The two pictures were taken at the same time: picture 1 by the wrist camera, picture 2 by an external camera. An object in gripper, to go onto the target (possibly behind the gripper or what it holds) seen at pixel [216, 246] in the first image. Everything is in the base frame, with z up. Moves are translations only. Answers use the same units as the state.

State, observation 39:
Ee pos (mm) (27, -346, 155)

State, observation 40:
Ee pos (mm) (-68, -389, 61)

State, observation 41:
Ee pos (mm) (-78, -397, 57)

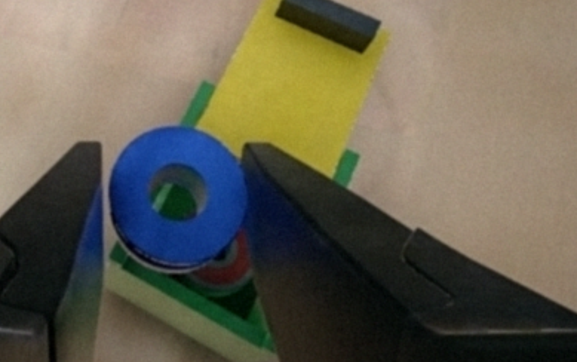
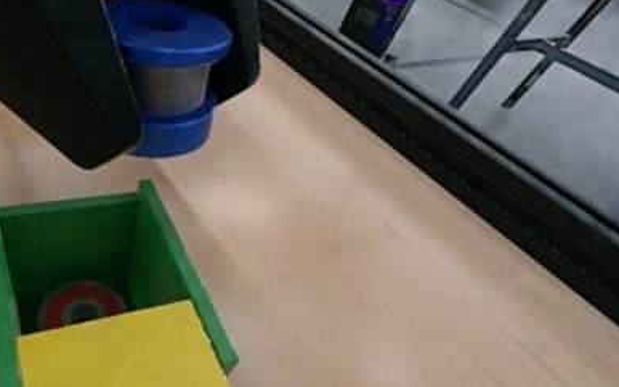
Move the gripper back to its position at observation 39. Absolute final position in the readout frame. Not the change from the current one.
(27, -346, 155)
